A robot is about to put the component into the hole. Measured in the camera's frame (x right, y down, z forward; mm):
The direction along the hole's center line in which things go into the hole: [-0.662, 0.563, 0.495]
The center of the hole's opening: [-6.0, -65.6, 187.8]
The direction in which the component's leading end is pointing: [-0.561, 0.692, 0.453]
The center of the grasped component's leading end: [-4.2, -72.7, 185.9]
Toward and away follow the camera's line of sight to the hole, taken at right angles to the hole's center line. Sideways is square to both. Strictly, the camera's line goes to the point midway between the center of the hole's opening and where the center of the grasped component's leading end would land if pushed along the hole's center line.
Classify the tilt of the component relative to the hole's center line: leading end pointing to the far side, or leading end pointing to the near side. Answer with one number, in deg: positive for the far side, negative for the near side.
-5
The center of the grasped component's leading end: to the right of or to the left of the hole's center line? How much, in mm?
left, 4 mm
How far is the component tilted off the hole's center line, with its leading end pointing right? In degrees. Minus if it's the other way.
8
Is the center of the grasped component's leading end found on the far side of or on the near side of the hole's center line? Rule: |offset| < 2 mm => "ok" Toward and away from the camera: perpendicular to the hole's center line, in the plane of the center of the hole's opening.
far side
